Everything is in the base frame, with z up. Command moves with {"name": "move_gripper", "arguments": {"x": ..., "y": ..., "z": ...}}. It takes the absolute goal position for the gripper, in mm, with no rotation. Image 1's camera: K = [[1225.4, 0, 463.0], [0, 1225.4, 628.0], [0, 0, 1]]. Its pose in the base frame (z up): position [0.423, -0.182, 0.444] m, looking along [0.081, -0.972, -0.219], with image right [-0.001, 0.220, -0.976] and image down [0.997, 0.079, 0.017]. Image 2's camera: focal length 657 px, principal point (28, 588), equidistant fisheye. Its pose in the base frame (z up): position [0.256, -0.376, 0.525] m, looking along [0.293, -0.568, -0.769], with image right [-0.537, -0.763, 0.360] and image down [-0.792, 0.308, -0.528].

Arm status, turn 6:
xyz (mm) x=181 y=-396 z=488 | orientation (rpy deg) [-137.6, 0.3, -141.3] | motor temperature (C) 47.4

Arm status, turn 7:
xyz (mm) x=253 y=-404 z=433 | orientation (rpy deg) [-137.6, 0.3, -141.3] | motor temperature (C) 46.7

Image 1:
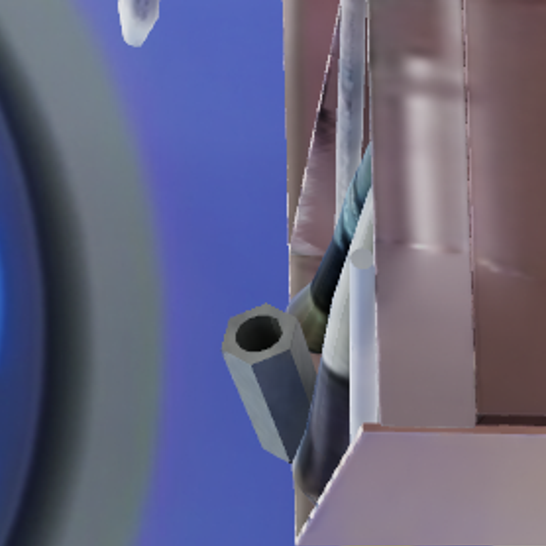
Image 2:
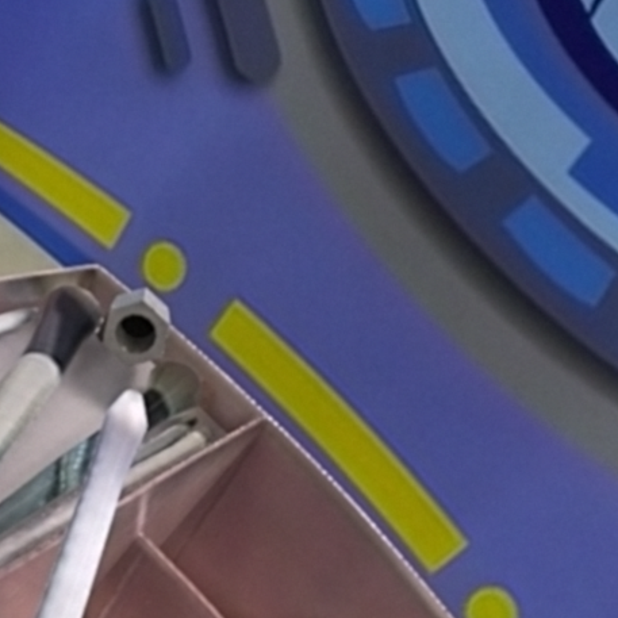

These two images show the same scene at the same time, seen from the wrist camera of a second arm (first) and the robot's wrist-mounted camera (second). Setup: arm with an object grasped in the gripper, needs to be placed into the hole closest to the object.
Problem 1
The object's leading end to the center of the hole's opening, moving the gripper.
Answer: {"name": "move_gripper", "arguments": {"x": 306, "y": -476, "z": 401}}
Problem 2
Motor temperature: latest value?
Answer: 46.7 C
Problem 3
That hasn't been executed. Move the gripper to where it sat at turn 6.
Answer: {"name": "move_gripper", "arguments": {"x": 181, "y": -396, "z": 488}}
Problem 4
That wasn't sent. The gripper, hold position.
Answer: {"name": "move_gripper", "arguments": {"x": 253, "y": -404, "z": 433}}
